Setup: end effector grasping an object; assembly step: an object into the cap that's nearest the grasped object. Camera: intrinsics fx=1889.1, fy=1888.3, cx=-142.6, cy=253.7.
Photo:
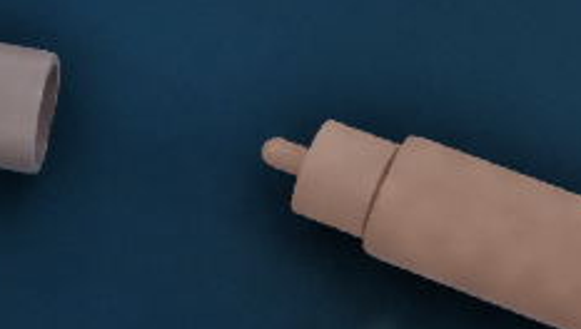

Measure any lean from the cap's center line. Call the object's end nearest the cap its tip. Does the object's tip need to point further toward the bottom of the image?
Yes
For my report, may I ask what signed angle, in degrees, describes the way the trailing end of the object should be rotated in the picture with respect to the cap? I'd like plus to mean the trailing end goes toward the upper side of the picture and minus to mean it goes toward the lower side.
+11°
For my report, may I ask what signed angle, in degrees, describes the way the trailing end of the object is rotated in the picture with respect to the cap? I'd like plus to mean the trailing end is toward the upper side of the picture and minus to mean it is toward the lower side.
-11°
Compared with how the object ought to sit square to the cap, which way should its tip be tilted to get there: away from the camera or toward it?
Toward it
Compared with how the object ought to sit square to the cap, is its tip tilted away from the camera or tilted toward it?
Away from the camera
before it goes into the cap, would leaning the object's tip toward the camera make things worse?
no
